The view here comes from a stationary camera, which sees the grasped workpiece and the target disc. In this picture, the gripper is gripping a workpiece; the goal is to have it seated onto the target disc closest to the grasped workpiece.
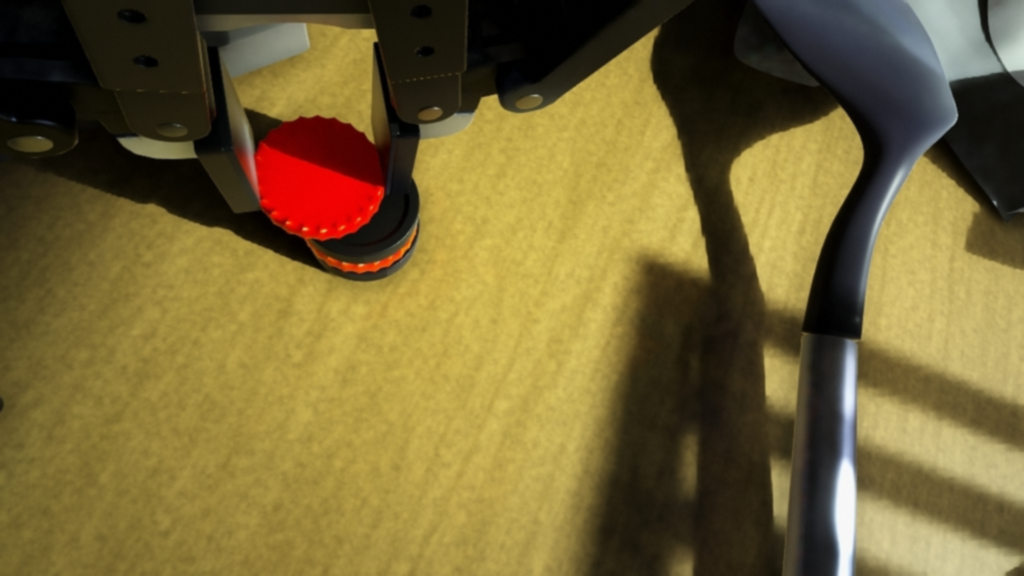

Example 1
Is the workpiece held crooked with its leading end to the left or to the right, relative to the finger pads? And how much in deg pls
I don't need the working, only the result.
0 deg
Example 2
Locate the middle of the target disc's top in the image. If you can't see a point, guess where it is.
(358, 199)
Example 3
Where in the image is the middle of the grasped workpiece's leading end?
(321, 182)
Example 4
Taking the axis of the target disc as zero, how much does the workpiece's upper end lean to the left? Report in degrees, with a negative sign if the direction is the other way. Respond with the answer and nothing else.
-1
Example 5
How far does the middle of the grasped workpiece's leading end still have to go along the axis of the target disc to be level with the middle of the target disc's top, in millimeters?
2.6 mm
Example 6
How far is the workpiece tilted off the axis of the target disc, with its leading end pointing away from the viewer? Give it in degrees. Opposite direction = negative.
3
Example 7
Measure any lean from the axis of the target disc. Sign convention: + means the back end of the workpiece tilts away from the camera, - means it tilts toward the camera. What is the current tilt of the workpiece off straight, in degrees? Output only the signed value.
-3
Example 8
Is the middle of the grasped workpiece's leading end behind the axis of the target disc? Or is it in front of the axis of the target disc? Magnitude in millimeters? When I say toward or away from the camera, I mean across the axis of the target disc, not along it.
Behind, 4.7 mm
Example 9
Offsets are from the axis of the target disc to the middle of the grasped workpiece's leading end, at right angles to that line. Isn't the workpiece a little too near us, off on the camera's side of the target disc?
No
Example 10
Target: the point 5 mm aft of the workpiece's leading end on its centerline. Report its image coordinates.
(319, 174)
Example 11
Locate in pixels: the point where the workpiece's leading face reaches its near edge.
(331, 240)
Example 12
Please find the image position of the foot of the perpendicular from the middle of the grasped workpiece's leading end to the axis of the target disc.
(358, 195)
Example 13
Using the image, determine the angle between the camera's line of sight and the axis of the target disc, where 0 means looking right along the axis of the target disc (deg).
26 deg
